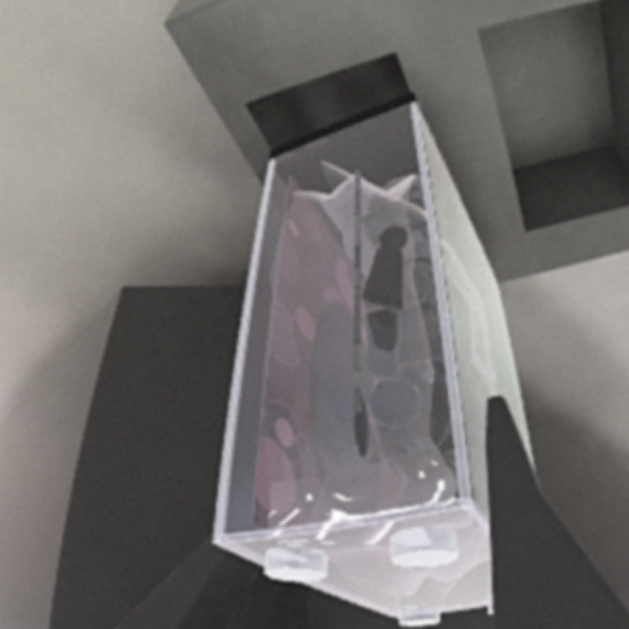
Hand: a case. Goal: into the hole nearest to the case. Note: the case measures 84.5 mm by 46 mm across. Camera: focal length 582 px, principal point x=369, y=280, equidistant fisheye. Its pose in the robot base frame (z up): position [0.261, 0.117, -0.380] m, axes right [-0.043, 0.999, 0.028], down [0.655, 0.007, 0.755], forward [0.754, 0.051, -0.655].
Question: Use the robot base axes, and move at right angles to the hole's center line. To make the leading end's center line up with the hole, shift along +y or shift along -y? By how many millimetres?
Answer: 9.7 mm -y

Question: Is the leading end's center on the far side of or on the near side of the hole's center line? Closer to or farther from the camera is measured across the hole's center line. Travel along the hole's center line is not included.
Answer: far side

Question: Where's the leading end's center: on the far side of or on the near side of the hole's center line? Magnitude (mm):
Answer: 5.3 mm to the far side

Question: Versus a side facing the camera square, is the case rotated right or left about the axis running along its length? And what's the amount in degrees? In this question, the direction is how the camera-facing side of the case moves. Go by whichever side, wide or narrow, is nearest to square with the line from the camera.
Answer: 19.3 degrees left

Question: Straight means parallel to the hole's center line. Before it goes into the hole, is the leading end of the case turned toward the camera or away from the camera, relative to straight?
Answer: away

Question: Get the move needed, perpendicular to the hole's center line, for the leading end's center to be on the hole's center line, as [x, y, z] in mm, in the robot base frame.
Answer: [-4.3, -9.7, 0.0]

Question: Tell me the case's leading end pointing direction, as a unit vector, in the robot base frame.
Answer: [0.03, 0.01, -1.00]

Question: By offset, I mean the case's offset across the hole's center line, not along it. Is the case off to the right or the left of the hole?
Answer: It's off to the right.

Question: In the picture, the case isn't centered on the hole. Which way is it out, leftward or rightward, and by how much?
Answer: Rightward, 9.2 mm

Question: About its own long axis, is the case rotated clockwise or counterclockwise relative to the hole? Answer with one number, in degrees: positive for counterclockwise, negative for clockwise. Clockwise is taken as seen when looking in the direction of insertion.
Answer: 5.0

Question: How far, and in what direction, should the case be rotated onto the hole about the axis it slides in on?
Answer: 5.0 degrees clockwise

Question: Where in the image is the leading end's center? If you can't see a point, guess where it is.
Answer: x=396, y=220

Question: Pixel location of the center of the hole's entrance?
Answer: x=366, y=182

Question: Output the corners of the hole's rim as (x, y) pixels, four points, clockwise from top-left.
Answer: x=244, y=103, x=395, y=52, x=464, y=247, x=345, y=277

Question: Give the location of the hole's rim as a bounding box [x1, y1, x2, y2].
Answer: [244, 52, 464, 277]

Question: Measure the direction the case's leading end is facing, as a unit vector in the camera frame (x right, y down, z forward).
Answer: [-0.02, -0.73, 0.68]

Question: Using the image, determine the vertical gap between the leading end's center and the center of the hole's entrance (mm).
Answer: 14.2

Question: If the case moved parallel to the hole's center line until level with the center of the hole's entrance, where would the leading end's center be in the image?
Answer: x=394, y=192

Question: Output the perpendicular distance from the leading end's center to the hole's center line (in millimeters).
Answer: 10.6
